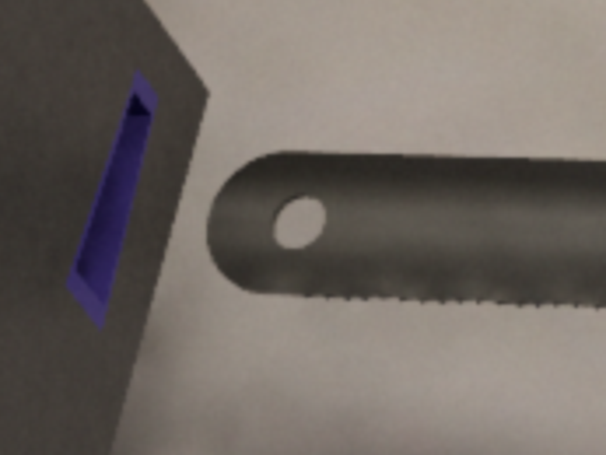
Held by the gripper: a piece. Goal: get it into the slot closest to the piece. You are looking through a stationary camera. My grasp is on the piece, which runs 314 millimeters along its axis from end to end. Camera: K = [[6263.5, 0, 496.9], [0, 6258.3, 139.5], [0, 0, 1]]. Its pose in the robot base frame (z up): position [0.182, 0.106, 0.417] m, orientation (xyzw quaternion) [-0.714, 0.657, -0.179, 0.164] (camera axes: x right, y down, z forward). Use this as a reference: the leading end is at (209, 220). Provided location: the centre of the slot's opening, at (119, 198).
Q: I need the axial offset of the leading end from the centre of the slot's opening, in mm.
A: 3.3 mm
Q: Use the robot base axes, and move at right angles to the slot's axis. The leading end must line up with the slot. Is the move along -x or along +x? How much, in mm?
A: -x, 2.0 mm
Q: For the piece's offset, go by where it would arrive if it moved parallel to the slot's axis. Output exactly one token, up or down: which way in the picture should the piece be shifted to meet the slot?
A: up
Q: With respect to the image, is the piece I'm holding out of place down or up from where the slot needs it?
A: down
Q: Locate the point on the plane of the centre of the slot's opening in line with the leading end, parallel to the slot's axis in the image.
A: (166, 219)
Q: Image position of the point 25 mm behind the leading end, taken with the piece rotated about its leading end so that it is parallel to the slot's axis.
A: (548, 228)
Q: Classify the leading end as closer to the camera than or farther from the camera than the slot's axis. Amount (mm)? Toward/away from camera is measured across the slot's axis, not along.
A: farther, 7.2 mm
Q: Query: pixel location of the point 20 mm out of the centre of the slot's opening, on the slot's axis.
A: (390, 204)
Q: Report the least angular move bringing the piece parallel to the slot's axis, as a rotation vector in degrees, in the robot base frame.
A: [0, 0, 1]
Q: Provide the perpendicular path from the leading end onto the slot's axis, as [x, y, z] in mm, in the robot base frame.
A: [-2.0, 2.9, 6.4]
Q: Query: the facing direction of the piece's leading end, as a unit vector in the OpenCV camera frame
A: [-0.92, -0.02, 0.40]
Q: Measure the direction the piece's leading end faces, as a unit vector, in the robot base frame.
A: [0.14, 0.91, -0.38]
